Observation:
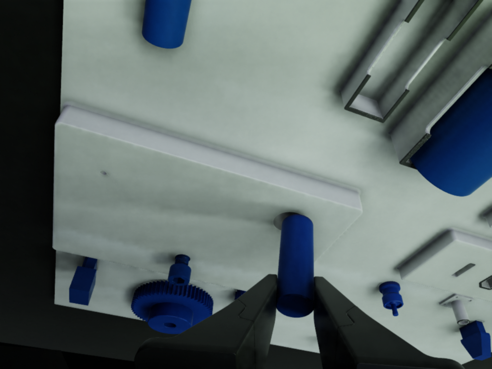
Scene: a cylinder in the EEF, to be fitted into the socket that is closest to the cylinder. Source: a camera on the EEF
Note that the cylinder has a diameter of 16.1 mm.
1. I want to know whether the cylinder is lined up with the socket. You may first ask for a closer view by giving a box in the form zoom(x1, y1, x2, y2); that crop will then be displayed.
zoom(230, 180, 410, 360)
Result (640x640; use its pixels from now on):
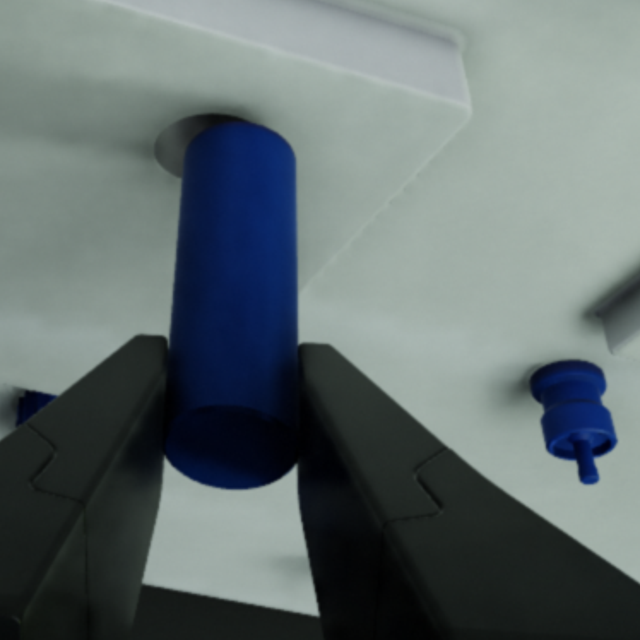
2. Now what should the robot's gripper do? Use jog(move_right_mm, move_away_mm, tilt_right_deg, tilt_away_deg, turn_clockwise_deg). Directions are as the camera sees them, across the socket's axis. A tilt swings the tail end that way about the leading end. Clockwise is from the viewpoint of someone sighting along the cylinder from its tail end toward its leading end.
jog(-4.1, 3.2, 4, 10, 0)
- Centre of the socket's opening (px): (210, 150)
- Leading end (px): (239, 160)
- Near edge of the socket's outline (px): (208, 114)
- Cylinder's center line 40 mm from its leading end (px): (232, 387)
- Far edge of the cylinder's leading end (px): (240, 200)
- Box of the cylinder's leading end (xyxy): [183, 119, 296, 200]
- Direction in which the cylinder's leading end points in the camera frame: [0.13, -0.61, 0.78]
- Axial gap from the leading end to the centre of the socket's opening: 4.6 mm
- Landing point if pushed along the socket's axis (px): (238, 135)
